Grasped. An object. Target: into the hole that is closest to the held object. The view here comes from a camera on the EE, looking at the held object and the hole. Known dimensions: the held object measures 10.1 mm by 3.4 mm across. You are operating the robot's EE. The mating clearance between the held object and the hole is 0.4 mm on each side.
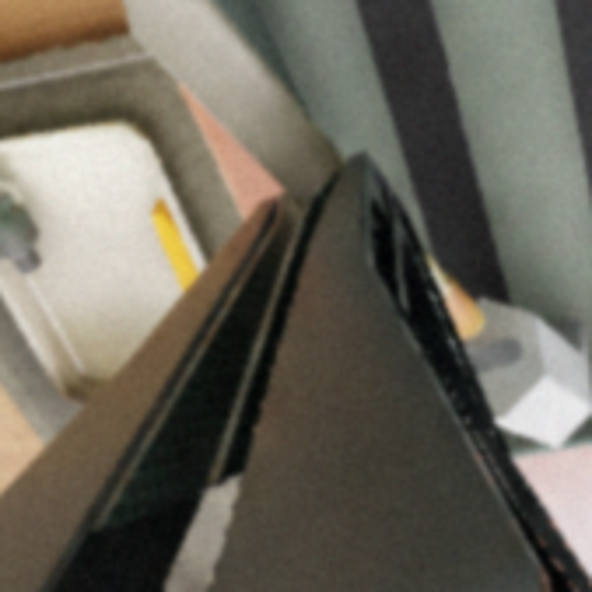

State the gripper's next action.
Tilt the object's tail end 4 deg to the right and 12 deg toward the bottom of the picture, pivoting on its leading end. Turn it 7 deg clockwise, as seen from its tail end. Shift the object 5.0 mm to the right and 3.8 mm toward the bottom of the picture. Then guide it straight in.
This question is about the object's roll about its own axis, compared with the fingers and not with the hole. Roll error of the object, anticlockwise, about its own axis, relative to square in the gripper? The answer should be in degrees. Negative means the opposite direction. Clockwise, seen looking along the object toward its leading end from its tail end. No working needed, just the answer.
1
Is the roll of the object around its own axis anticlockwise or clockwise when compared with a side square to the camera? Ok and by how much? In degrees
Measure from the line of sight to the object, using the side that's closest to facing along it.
Clockwise, 27 deg
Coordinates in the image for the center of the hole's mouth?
[490, 356]
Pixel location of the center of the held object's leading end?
[458, 333]
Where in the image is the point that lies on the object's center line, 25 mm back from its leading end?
[392, 260]
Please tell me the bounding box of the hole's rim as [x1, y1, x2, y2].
[457, 338, 523, 375]
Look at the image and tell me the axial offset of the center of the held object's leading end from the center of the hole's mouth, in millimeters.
1.3 mm
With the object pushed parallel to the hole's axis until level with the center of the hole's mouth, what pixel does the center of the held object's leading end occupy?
[460, 334]
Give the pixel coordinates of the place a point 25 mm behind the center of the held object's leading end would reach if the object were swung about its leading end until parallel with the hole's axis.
[399, 295]
